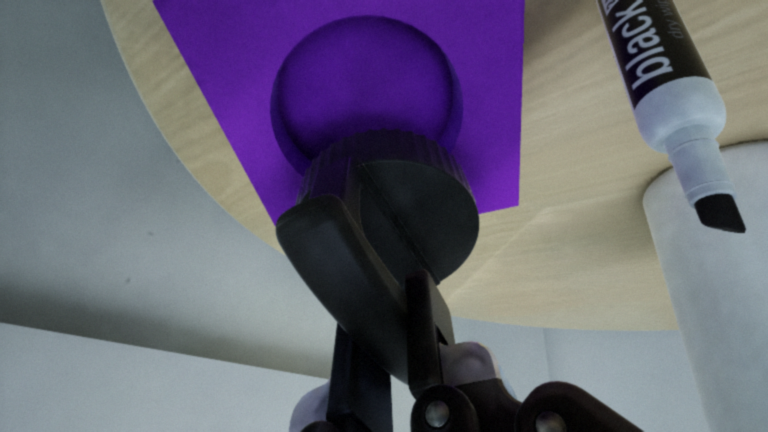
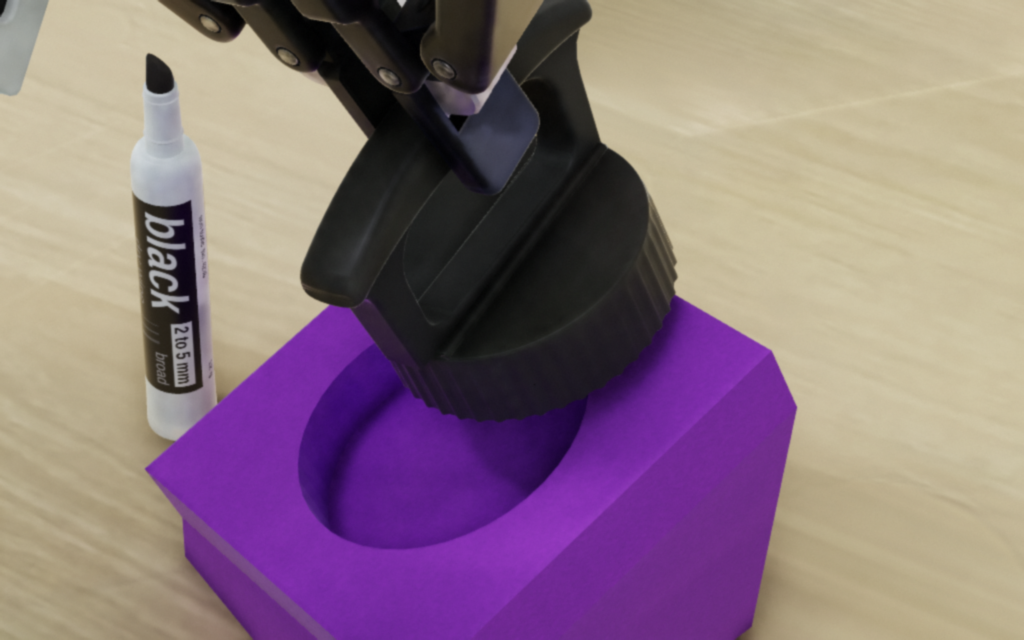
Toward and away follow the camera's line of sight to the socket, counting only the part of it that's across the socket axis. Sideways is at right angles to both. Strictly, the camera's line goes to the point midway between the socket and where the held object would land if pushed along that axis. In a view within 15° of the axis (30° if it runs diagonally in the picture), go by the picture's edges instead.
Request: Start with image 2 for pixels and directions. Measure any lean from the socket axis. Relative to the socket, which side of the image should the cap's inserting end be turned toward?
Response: Right

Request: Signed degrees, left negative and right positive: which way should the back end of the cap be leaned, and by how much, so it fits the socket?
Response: -2°

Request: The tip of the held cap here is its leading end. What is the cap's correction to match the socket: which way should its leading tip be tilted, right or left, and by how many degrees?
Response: Right, 2 degrees

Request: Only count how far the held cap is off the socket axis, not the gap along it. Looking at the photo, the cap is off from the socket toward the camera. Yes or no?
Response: No

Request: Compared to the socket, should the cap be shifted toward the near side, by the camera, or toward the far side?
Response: Toward the near side, 8 mm.

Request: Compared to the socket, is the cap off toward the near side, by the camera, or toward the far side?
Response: Toward the far side, 8 mm.

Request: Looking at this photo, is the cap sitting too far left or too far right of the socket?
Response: It's sitting too far right.

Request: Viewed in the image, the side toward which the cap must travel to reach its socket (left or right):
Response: Left

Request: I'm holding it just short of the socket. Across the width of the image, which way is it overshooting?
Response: To the right.
